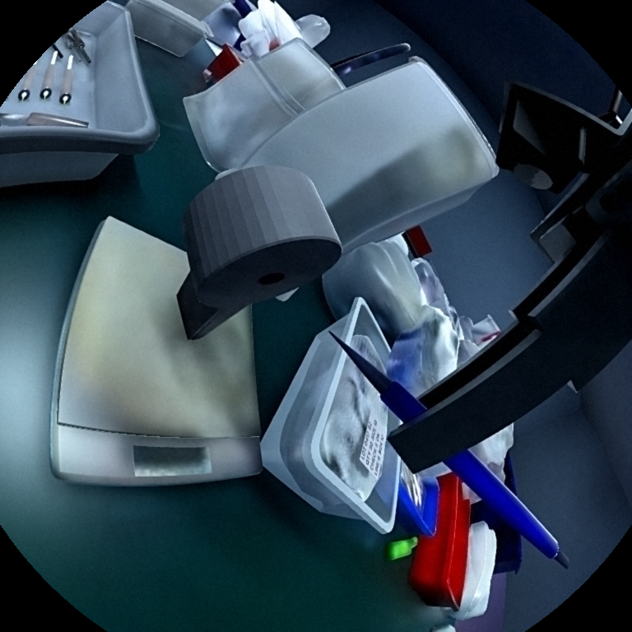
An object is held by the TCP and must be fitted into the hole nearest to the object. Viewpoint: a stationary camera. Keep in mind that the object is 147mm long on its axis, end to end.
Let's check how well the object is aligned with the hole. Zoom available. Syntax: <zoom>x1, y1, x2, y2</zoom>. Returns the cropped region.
<zoom>220, 220, 450, 450</zoom>
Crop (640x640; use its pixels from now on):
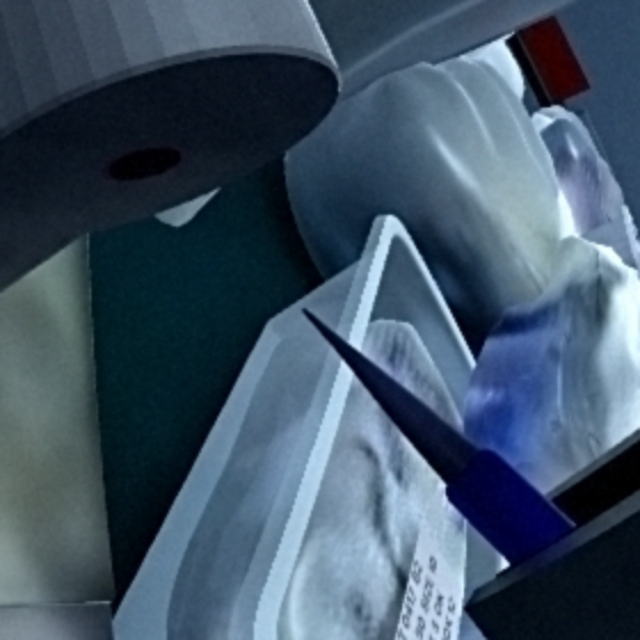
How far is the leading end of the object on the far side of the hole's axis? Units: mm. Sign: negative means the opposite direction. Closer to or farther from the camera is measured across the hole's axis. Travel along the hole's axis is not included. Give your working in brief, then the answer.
Leading end at [302, 308], hole at [145, 164]
Gap along the axis ≈ 20.9 mm
Pushed straight in, it lands at [238, 141]
Its miss has a component of 11.5 px away from the camera
Scale that way ≈ 2.64 px/mm
Offset = 11.5 / 2.64 = 4.4 mm
=> 4.4
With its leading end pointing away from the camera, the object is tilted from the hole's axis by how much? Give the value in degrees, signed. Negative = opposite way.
15
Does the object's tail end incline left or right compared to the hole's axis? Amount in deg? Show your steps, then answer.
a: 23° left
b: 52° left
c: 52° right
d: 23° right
Leading end at [302, 308]
30 mm back along its center line: [495, 497]
If it were straight, that would be at [394, 550]
The difference has a component of 103.6 px right
At about 9.0 px/mm, that's 103.6 / 9.0 = 11.5 mm
Its tail end leans asin(11.5 / 30) = 23° that way, so its leading end points left
=> d
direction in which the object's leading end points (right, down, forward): [-0.67, -0.66, 0.34]
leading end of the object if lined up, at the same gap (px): [209, 341]
